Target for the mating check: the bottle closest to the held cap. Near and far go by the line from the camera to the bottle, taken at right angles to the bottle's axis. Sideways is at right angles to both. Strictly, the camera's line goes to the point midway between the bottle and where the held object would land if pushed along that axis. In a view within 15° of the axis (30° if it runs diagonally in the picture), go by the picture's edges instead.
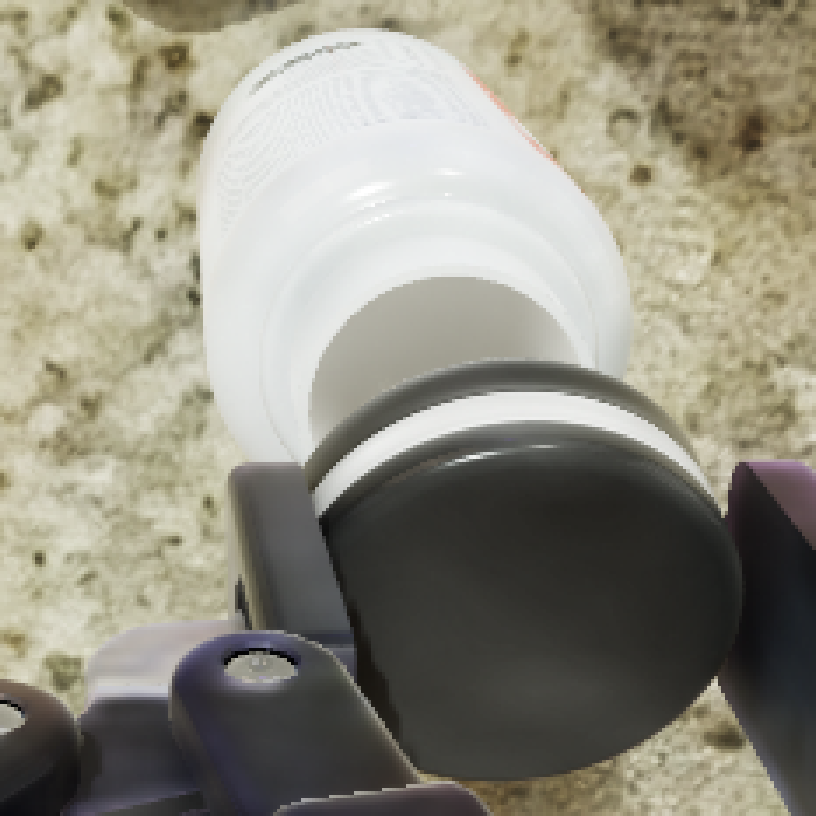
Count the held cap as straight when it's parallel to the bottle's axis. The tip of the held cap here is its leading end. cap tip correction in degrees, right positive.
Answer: -5
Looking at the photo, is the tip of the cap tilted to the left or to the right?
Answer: To the right.
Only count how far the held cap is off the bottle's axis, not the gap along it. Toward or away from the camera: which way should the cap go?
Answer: Toward the camera
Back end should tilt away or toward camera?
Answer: toward
